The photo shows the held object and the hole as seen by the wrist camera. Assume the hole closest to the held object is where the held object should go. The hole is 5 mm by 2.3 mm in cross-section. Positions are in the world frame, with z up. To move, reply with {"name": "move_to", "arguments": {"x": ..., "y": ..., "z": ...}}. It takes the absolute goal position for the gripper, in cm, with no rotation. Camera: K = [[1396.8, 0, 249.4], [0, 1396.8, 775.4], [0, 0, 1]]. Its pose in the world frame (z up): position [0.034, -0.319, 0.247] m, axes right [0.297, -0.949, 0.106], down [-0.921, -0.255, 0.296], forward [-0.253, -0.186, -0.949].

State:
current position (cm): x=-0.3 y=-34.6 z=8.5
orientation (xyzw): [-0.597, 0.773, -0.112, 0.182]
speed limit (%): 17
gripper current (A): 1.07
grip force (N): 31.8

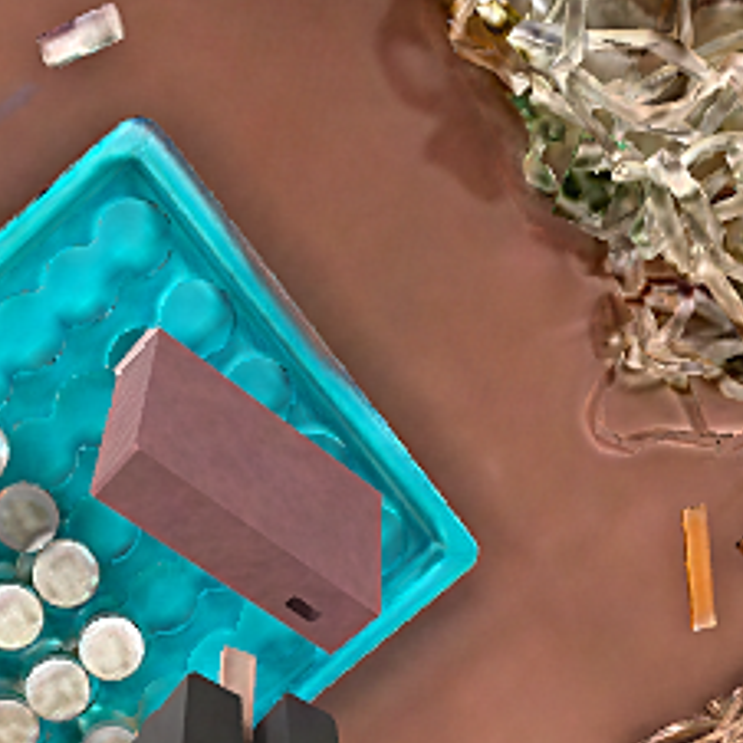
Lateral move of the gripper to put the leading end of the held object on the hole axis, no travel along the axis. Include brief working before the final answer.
Now at x=-0.3 y=-34.6 z=8.5
Move by x=-0.2 y=-0.9 z=-0.2
x: -0.3 - 0.2 = -0.5
y: -34.6 - 0.9 = -35.5
z: 8.5 - 0.2 = 8.3
Answer: {"name": "move_to", "arguments": {"x": -0.5, "y": -35.5, "z": 8.3}}
